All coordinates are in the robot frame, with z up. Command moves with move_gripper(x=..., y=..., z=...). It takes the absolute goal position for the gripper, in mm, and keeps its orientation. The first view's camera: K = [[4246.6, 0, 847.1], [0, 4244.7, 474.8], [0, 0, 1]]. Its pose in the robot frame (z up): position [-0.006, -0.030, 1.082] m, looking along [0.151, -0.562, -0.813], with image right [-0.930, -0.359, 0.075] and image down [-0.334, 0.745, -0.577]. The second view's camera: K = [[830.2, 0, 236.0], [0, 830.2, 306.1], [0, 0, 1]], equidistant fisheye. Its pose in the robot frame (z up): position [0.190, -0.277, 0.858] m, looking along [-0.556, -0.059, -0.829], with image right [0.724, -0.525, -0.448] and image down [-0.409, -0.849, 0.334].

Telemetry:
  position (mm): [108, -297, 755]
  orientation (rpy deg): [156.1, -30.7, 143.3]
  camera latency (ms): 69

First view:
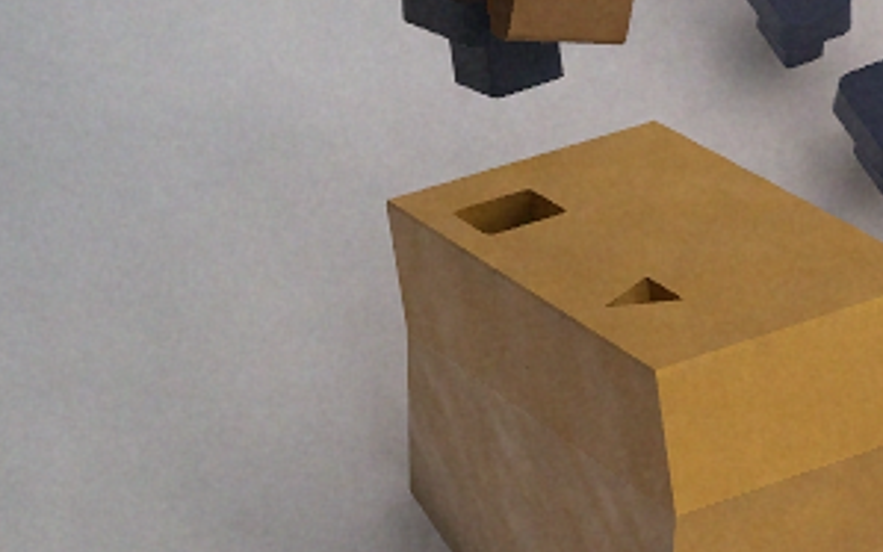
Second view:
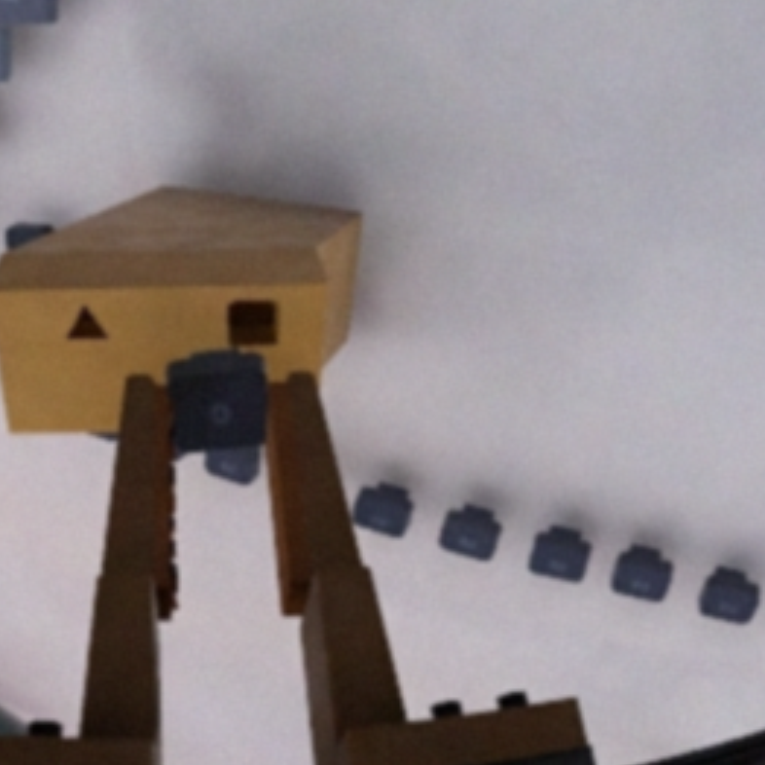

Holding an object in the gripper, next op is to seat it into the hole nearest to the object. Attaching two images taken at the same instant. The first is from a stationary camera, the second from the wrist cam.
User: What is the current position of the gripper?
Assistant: [108, -297, 755]

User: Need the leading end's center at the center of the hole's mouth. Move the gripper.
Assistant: move_gripper(x=107, y=-295, z=736)
